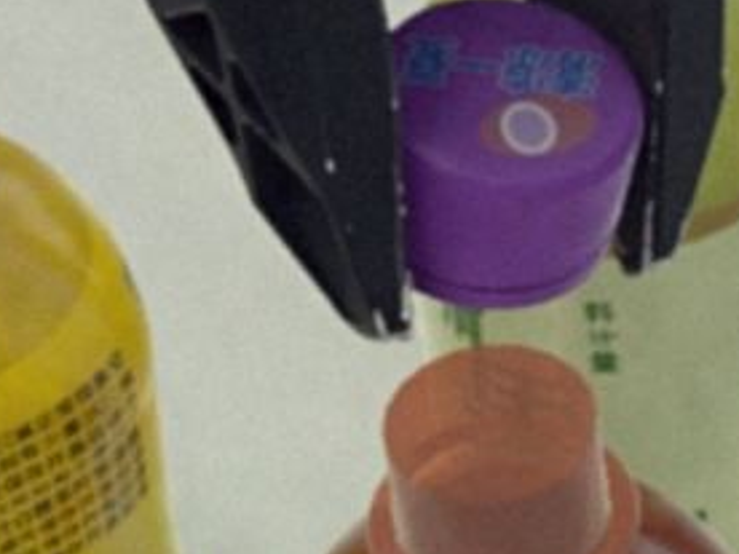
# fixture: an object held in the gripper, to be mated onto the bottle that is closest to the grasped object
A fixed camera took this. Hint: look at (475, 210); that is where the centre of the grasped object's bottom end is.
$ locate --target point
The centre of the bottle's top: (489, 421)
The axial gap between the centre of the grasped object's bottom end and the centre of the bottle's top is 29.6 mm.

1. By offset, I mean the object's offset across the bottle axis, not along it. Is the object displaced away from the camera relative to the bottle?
Yes
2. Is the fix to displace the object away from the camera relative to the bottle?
No
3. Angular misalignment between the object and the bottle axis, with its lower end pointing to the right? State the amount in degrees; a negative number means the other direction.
-15.2
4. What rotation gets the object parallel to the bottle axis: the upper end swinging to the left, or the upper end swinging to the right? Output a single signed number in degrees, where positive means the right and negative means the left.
-15.2
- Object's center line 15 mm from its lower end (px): (501, 110)
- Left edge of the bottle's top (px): (381, 435)
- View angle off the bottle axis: 43.0 degrees
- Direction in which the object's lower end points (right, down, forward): [-0.09, 0.59, 0.80]
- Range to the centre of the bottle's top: 43.6 cm
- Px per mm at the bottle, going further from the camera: 6.5
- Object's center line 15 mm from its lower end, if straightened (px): (462, 106)
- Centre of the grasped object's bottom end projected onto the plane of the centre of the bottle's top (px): (497, 399)
